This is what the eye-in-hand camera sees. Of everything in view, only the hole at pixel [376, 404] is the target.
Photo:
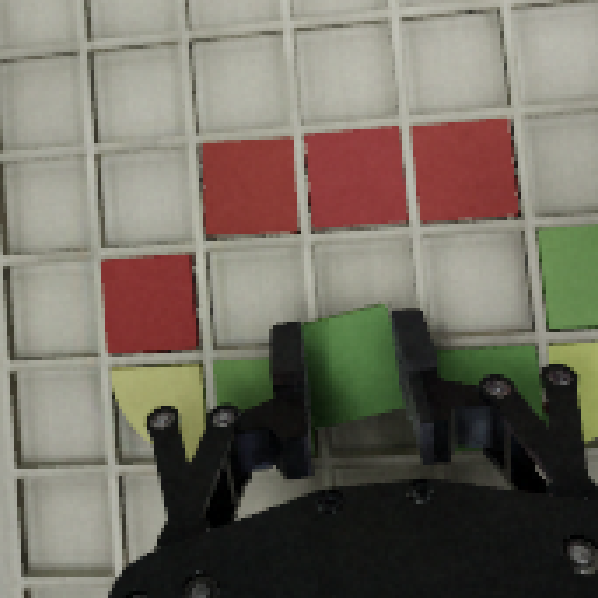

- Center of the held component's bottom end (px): x=350, y=362
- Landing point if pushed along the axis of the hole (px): x=350, y=359
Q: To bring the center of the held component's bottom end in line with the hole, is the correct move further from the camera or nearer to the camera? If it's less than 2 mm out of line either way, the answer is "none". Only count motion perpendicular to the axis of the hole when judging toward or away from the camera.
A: Further
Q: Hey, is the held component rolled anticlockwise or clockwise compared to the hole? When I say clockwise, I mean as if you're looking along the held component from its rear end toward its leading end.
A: Anticlockwise
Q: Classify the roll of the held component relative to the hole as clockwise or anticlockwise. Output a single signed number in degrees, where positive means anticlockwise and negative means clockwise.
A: 10
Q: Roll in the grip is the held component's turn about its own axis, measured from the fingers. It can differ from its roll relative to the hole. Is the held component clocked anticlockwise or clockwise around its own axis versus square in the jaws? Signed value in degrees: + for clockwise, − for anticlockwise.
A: -8
